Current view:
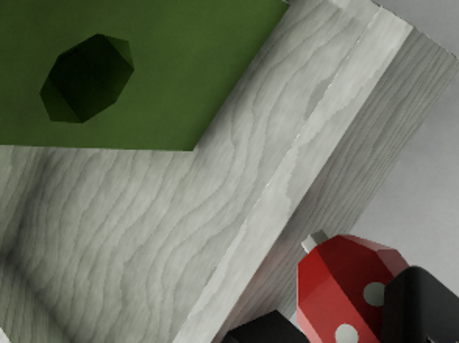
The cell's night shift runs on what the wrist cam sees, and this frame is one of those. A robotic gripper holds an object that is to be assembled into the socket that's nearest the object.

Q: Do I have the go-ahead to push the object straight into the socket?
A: Not yet. Swing the object's tail end 11.4° right and 5.8° away from the camera, pivoting on its leading end. Shift the object 12 mm left and 13 mm towards the camera. Then guide it straight in.

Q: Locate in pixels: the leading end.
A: (312, 237)

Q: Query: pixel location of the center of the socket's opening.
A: (88, 80)

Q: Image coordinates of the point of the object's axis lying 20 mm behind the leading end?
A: (370, 319)

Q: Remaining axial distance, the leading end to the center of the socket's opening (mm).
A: 55 mm

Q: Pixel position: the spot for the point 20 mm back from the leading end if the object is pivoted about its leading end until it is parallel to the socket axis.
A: (387, 306)

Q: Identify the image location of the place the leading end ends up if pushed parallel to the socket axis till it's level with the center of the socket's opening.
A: (151, 73)
